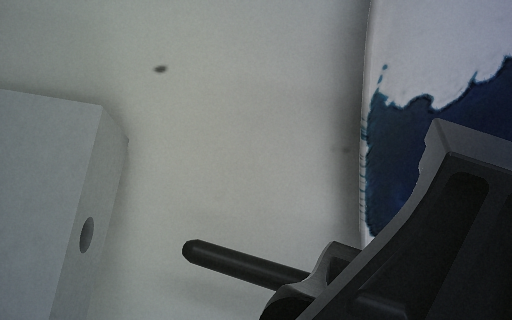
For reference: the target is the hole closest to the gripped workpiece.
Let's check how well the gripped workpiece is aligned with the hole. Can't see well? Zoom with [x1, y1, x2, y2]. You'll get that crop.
[20, 30, 310, 320]
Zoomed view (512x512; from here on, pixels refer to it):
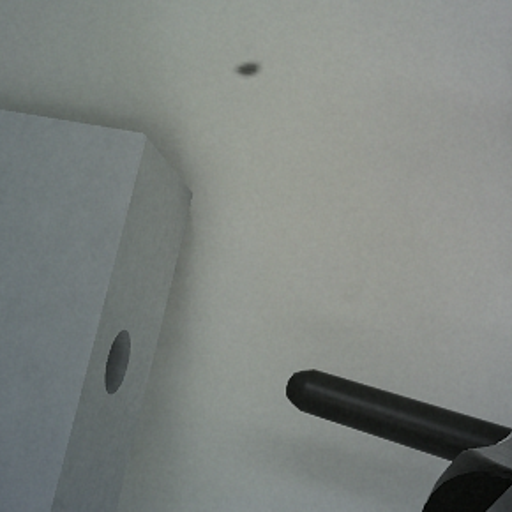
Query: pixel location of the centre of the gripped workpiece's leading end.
(287, 383)
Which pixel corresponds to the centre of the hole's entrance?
(118, 361)
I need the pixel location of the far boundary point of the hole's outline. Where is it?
(128, 363)
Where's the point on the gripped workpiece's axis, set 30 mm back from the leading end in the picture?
(437, 431)
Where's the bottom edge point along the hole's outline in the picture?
(110, 394)
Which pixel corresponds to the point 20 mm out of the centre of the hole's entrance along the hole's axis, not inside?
(219, 380)
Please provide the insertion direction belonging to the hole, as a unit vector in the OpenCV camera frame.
[-0.98, -0.17, 0.06]
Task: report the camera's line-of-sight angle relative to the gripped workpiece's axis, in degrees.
85.8 deg
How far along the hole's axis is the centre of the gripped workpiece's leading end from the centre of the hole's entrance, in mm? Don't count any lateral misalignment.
33.0 mm
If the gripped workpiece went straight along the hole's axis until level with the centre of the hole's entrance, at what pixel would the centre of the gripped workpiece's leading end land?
(119, 353)
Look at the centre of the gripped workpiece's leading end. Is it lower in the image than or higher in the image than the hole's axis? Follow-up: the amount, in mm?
higher, 1.6 mm
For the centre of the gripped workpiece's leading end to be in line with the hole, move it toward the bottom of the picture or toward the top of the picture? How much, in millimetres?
down, 1.6 mm
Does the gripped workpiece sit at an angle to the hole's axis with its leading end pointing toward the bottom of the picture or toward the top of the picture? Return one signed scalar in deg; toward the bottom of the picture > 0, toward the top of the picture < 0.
-7.3
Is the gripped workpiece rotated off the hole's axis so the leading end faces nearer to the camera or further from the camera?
nearer
